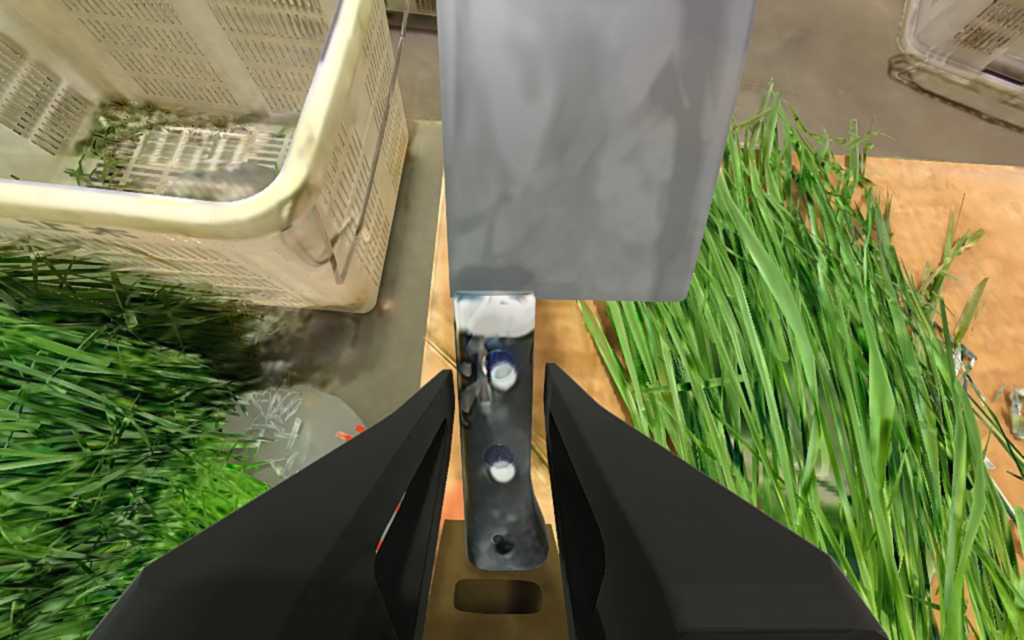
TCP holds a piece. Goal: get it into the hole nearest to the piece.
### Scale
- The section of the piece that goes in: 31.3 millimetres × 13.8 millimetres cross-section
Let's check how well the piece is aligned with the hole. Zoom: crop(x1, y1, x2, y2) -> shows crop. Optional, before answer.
crop(240, 210, 660, 630)
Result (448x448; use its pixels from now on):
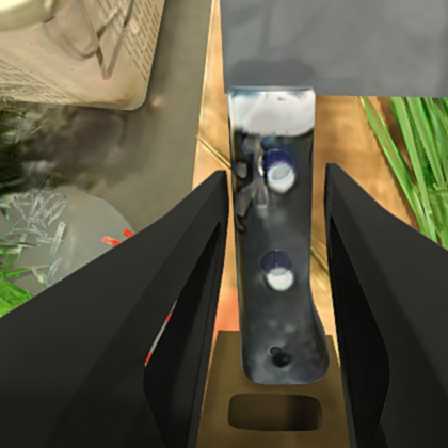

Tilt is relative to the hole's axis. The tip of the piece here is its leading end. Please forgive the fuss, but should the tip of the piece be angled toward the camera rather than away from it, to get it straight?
Yes

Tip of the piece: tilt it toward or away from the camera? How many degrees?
Toward, 14°

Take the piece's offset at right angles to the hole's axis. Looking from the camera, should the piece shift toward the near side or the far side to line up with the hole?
Near side

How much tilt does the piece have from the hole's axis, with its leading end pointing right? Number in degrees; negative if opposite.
-1

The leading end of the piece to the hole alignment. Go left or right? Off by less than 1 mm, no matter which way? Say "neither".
neither
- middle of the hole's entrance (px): (275, 411)
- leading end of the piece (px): (279, 374)
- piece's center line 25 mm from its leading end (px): (285, 318)
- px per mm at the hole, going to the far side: 2.5
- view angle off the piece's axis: 37 degrees
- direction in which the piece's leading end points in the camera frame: [-0.10, 0.94, 0.33]
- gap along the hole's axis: 12 mm
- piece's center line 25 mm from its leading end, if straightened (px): (285, 305)
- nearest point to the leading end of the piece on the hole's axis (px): (278, 378)
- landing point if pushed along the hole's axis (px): (276, 406)
